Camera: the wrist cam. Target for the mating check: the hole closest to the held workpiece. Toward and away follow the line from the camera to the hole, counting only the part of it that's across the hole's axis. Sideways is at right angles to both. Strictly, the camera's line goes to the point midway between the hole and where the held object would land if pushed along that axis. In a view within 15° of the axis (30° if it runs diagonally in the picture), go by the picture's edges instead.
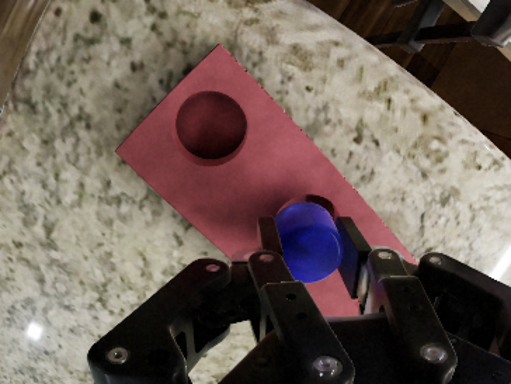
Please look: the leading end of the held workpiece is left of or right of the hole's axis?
Left
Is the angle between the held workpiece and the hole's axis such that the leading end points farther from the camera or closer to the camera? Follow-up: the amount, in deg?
Closer, 4 degrees
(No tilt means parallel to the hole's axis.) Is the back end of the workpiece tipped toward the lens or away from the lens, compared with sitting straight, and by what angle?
Away from the lens, 4°
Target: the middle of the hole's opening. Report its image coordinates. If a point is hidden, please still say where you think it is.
(307, 227)
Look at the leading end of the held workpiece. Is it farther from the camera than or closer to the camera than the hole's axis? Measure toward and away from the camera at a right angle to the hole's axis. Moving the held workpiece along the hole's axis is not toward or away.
Closer
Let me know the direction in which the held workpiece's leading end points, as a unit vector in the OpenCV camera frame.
[-0.06, -0.36, 0.93]
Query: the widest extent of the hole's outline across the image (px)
70 px
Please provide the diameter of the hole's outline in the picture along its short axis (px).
62 px
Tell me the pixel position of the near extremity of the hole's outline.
(294, 197)
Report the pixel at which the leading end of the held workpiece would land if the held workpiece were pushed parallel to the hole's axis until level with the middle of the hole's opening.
(299, 224)
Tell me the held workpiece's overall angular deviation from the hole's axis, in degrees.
5 degrees
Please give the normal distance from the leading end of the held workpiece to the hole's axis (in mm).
4.6 mm
